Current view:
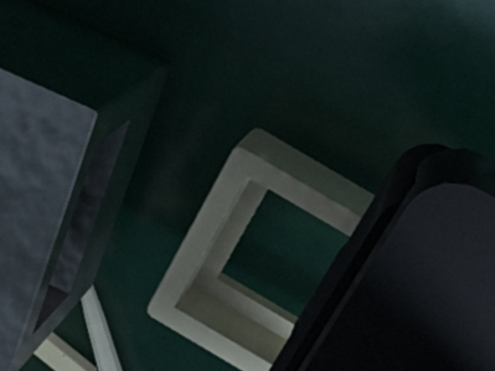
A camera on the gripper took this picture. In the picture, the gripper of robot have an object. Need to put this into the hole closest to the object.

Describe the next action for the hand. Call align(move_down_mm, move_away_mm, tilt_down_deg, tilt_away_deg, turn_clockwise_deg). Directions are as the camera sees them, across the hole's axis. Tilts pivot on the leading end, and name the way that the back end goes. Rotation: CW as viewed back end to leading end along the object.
align(13.2, -4.2, -6, -1, -3)
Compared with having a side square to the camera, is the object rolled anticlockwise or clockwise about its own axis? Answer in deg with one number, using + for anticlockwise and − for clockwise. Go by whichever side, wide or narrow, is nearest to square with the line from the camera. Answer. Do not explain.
29
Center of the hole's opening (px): x=81, y=226
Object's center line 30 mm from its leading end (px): x=302, y=278
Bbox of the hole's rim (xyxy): [31, 118, 130, 335]
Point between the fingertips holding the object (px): x=464, y=270
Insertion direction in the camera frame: [-0.91, -0.40, 0.01]
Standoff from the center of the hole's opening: 24.5 mm
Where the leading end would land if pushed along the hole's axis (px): x=111, y=178
